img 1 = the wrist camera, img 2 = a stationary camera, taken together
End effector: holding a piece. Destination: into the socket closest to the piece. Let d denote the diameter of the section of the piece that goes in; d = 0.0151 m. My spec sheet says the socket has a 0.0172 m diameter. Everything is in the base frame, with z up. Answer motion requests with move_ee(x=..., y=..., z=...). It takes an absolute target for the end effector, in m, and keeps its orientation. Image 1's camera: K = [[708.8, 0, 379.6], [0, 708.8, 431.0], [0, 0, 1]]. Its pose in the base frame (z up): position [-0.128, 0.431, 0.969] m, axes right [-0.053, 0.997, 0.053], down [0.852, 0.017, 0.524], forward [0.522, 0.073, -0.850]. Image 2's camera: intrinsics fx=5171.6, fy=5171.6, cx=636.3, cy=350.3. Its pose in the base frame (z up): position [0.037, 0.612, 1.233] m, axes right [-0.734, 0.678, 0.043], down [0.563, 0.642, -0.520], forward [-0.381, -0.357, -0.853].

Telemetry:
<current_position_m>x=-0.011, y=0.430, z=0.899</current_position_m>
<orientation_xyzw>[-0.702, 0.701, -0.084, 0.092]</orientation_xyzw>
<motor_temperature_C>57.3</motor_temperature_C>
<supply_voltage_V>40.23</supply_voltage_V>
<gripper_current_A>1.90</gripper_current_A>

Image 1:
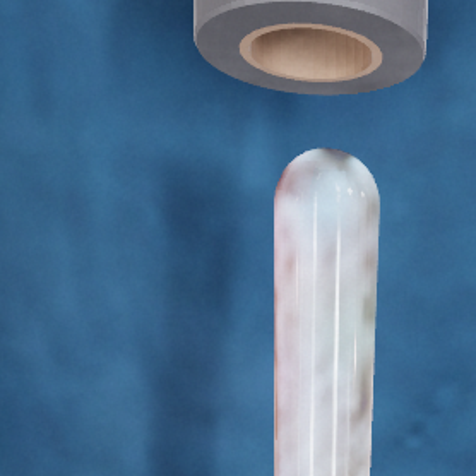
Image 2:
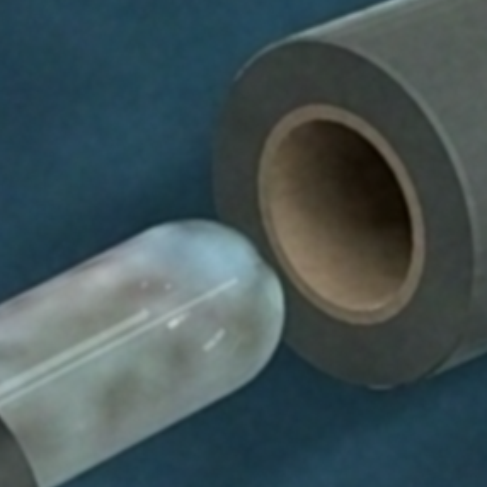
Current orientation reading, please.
[-0.702, 0.701, -0.084, 0.092]

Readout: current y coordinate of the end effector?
0.430

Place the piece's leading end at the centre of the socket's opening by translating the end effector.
move_ee(x=-0.022, y=0.427, z=0.894)
